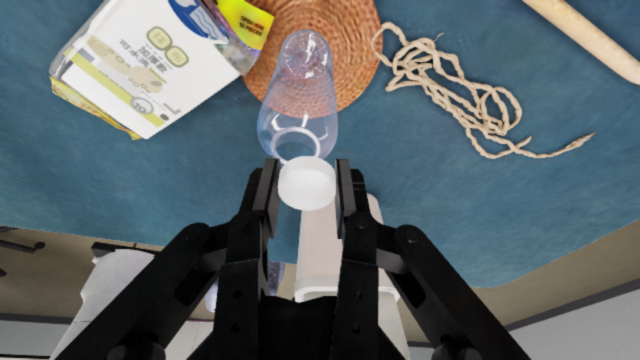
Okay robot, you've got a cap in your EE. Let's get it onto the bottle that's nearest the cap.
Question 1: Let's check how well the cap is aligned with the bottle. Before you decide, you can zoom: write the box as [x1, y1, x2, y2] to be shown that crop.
[260, 100, 380, 220]
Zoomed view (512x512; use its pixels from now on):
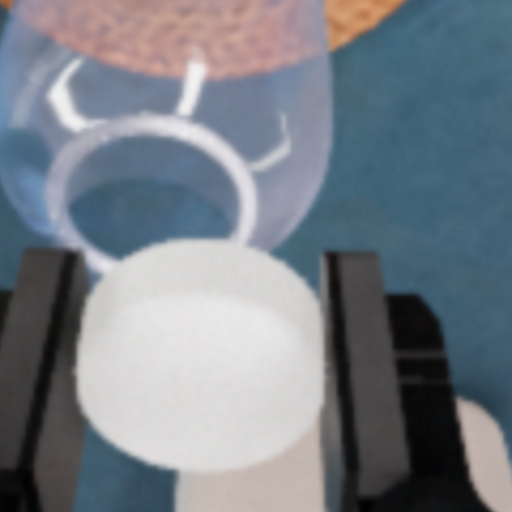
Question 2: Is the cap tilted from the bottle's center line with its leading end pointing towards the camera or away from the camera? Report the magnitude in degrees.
Away, 2.4 degrees
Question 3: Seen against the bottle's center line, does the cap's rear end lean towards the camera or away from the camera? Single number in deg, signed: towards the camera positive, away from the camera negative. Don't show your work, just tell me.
2.4
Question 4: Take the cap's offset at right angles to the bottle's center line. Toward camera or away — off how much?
2 mm away from the camera.
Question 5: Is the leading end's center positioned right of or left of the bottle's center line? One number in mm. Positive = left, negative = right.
-8
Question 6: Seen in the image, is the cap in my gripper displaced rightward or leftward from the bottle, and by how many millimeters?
Rightward, 8 mm
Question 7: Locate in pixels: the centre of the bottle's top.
(152,208)
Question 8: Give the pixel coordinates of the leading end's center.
(204,334)
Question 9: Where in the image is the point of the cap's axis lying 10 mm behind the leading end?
(201,389)
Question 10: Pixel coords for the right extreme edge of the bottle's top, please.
(259,217)
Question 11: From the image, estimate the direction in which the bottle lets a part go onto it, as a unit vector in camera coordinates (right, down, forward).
[0.00, -0.71, 0.70]
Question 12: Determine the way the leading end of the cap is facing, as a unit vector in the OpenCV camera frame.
[0.00, -0.68, 0.73]
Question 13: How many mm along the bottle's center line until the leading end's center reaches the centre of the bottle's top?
23 mm
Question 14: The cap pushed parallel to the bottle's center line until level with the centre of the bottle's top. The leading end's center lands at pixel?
(209,224)
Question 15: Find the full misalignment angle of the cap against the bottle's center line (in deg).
2.5 degrees
